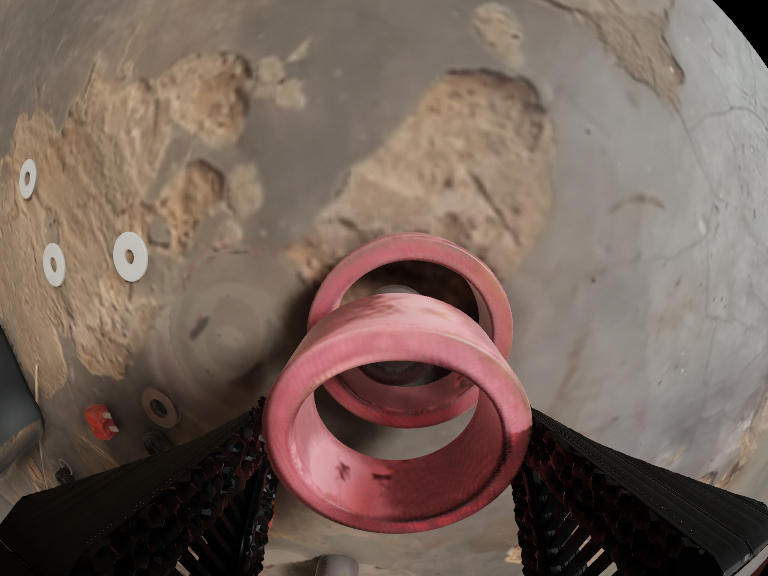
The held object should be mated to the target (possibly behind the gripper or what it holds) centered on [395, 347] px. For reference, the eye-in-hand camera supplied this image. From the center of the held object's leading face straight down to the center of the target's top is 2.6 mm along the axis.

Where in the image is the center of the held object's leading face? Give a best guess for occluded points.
(396, 397)
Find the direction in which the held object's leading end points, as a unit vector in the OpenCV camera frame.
[0.03, -0.23, 0.97]
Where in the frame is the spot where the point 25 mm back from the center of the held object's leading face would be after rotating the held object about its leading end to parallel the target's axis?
(397, 446)
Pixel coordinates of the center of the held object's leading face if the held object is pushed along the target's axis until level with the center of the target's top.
(396, 393)
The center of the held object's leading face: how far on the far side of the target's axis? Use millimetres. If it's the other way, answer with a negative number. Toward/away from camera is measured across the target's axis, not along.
16.5
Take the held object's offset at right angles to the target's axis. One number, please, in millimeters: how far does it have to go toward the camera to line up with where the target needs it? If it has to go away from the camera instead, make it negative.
+16.5 mm
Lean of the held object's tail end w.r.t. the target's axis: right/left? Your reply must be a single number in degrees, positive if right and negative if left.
0
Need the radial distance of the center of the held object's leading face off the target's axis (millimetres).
16.5 mm
